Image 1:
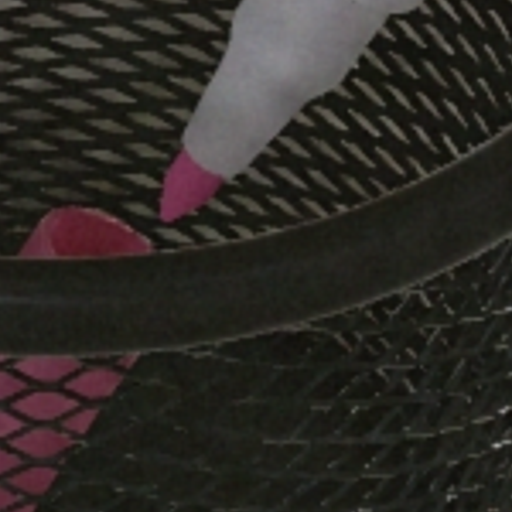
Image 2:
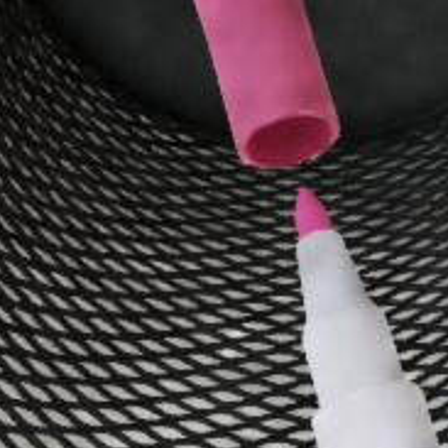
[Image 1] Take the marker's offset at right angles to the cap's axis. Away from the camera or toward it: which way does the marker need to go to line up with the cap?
toward

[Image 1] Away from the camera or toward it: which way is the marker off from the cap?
away

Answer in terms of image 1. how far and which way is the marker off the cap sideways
1.4 mm right
